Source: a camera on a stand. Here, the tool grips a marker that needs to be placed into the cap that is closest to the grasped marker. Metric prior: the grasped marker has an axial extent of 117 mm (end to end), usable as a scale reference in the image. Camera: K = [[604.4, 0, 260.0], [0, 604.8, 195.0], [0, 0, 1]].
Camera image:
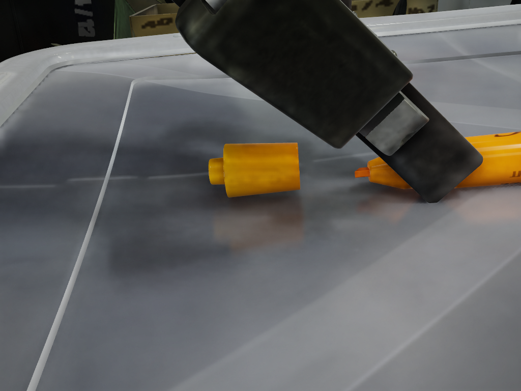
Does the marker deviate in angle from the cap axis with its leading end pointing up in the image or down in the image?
down
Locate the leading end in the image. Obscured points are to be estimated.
[354, 173]
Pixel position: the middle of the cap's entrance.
[298, 166]
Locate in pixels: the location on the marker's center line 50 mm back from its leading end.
[504, 159]
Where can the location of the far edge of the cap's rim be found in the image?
[298, 166]
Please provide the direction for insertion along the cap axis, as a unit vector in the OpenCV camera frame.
[-1.00, 0.06, 0.06]
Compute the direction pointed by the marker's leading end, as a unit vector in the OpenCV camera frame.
[-0.99, 0.09, 0.04]
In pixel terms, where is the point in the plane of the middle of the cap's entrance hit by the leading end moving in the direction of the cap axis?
[299, 176]
